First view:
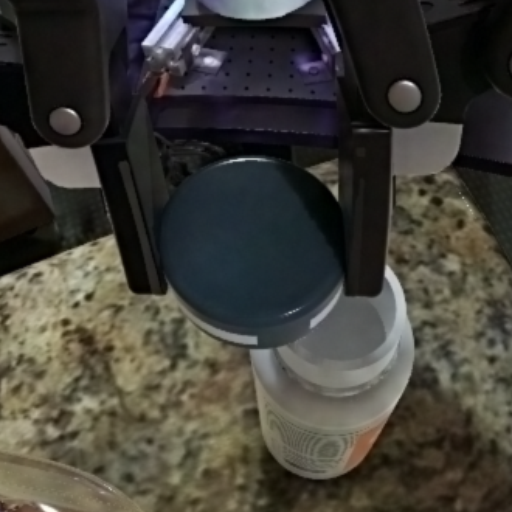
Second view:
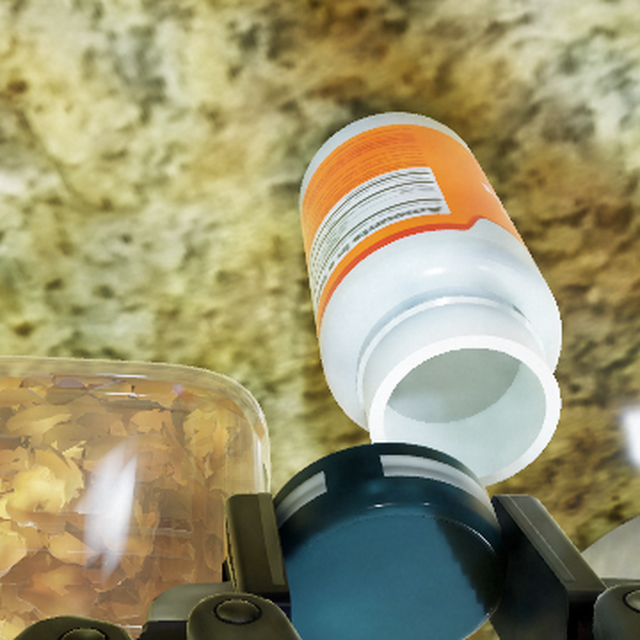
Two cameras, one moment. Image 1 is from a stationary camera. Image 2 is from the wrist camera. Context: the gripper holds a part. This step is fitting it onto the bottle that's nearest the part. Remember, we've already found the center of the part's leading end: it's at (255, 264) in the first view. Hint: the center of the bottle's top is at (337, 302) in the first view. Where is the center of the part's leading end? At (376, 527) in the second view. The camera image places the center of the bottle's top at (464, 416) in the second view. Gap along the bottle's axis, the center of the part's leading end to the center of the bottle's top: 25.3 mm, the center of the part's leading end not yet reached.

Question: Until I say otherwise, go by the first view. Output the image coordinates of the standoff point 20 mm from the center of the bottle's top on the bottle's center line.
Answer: (342, 259)

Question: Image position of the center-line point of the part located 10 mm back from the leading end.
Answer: (252, 240)

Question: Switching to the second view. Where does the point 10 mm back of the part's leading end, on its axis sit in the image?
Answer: (386, 573)

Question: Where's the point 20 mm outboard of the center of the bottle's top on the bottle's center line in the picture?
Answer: (488, 485)

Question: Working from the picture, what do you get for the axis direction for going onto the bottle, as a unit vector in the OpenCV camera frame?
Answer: [-0.03, -0.51, 0.86]

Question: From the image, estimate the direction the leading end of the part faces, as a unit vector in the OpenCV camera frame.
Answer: [-0.06, -0.56, 0.83]

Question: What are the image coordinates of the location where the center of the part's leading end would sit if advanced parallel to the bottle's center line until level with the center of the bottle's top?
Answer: (360, 436)

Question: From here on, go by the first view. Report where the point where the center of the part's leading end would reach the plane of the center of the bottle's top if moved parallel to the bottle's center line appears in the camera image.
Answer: (263, 317)

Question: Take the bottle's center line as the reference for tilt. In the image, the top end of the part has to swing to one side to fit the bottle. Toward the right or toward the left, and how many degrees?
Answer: Toward the left, 2°

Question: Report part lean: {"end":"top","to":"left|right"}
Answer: {"end":"top","to":"right"}

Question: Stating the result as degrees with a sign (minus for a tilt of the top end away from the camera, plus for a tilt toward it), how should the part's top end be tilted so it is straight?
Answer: -4°

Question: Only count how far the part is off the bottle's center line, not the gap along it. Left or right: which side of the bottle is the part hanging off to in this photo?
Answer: left
